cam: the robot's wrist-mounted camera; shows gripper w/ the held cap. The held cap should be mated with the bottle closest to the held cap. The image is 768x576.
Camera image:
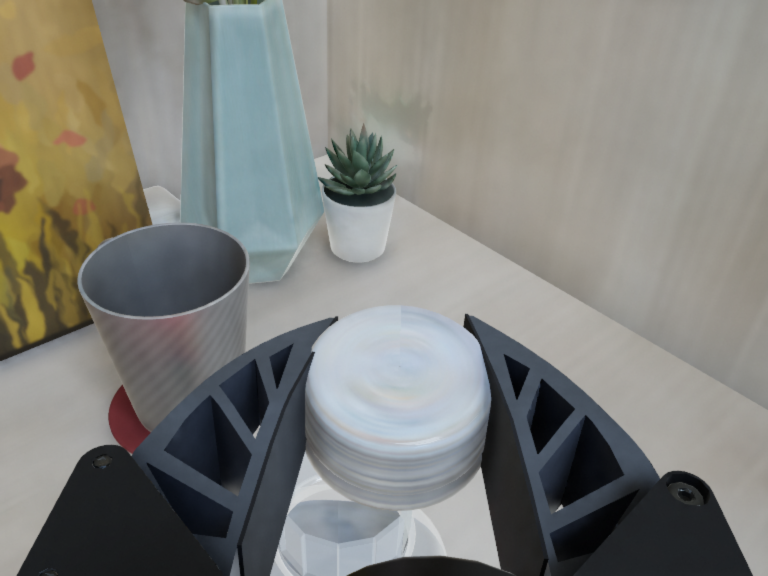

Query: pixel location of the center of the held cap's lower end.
(395, 428)
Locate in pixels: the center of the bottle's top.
(343, 485)
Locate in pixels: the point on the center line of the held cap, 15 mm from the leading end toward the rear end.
(398, 384)
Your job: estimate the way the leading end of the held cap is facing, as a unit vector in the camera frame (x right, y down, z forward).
[-0.04, 0.74, 0.67]
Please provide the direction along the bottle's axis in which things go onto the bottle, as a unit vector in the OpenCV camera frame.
[-0.04, 0.80, 0.60]
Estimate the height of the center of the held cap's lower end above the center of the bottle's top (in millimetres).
27.0
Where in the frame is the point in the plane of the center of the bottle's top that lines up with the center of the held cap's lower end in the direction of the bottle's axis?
(389, 502)
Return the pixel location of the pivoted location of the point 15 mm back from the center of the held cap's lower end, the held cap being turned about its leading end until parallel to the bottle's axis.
(398, 380)
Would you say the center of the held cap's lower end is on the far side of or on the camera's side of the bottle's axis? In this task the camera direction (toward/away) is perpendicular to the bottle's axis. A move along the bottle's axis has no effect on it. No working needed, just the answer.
Camera's side
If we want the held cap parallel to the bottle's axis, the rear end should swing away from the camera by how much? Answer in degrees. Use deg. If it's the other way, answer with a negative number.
5
